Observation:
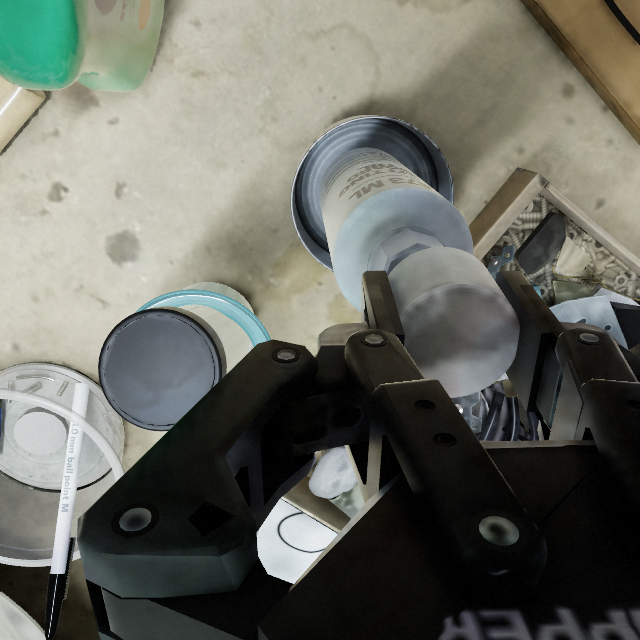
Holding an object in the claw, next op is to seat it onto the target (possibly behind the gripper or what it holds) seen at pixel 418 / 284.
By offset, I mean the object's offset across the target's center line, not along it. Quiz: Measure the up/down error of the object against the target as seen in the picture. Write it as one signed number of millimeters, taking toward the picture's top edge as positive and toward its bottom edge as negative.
+3 mm
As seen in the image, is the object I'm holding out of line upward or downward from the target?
upward
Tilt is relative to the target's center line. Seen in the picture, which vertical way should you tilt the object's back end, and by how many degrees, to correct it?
Up, 5.6°
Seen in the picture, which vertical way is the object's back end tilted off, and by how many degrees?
Down, 5.6°
